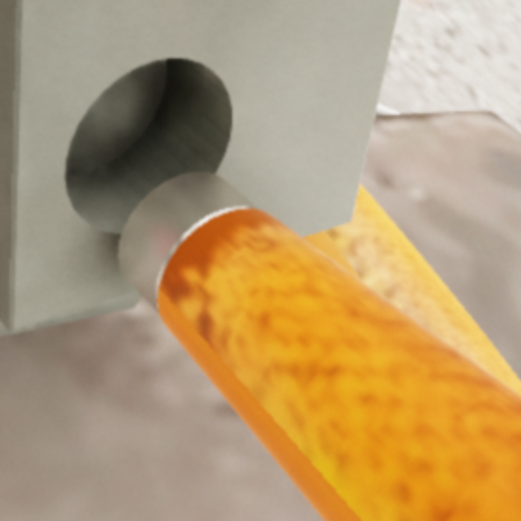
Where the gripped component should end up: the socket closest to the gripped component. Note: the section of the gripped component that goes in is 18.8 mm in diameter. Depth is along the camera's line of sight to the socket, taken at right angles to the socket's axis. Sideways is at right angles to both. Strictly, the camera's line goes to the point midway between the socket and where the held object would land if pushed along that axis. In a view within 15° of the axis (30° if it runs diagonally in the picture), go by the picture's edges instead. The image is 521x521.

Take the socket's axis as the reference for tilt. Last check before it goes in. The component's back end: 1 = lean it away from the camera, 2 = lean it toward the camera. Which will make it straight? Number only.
1
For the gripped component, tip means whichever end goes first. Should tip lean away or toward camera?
toward
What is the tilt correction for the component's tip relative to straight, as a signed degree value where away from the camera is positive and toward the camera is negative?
-2°
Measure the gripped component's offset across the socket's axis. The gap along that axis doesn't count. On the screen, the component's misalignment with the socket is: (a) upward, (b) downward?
(b) downward
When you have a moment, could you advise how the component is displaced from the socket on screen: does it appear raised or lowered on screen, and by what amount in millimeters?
Lowered, 5 mm
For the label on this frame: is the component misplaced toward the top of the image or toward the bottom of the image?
Bottom
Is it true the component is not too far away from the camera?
No
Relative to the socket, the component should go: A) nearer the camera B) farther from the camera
A
